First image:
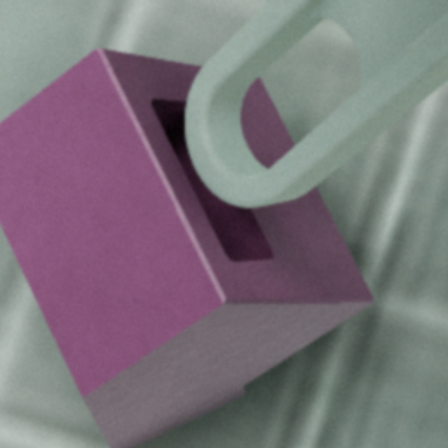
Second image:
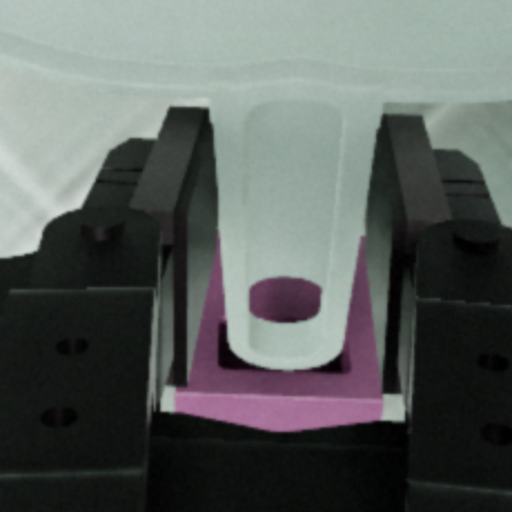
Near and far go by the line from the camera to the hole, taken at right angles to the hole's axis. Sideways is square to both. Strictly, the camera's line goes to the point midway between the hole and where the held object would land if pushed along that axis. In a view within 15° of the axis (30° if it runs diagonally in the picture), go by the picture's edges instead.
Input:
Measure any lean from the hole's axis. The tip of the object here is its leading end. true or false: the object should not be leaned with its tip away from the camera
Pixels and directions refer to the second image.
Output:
true

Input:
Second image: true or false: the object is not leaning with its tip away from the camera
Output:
false

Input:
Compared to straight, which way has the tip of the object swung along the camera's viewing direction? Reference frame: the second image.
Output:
Away from the camera

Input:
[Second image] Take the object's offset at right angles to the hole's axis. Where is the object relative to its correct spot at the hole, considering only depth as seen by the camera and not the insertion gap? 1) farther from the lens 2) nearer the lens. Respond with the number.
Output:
2
